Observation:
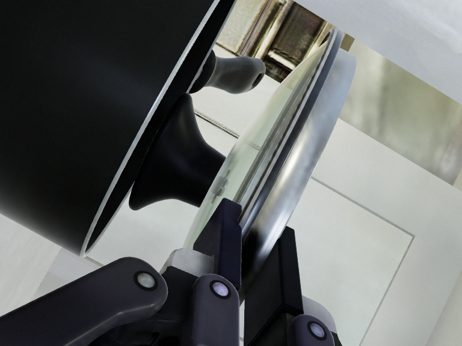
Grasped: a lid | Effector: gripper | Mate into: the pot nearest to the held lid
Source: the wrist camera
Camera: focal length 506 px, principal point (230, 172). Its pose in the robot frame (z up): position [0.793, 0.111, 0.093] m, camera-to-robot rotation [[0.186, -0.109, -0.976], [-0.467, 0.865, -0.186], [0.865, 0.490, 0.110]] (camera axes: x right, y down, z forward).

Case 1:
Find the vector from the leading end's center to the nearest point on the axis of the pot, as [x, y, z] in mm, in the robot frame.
[-1.3, -24.0, 0.0]

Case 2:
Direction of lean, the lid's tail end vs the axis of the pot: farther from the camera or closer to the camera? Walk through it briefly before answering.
If it were straight, the lid would be seen about 87° from end-on
It's seen about 81° from end-on
Its tail end leans 87 - 81 = 6° closer to the camera, so its leading end points farther from the camera
Answer: Closer

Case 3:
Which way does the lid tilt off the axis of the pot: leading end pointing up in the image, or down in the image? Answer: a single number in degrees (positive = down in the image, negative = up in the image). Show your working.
Leading end at (150, 149)
50 mm back along its center line: (245, 199)
If it were straight, that would be at (243, 201)
The difference has a component of 2.8 px up in the image
At about 2.12 px/mm, that's 2.8 / 2.12 = 1.3 mm
Its tail end leans asin(1.3 / 50) = 1° that way, so its leading end points down in the image
Answer: +1

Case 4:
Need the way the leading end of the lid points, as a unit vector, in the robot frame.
[-0.12, 0.00, -0.99]

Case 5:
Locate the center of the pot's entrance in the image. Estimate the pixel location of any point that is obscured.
(173, 105)

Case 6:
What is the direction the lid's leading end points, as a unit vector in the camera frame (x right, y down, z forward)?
[-0.88, -0.47, 0.00]

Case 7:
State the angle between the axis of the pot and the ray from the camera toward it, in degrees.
87°

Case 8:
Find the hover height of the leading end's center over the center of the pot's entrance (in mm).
1.4 mm

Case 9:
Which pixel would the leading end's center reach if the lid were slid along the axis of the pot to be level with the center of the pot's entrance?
(148, 147)
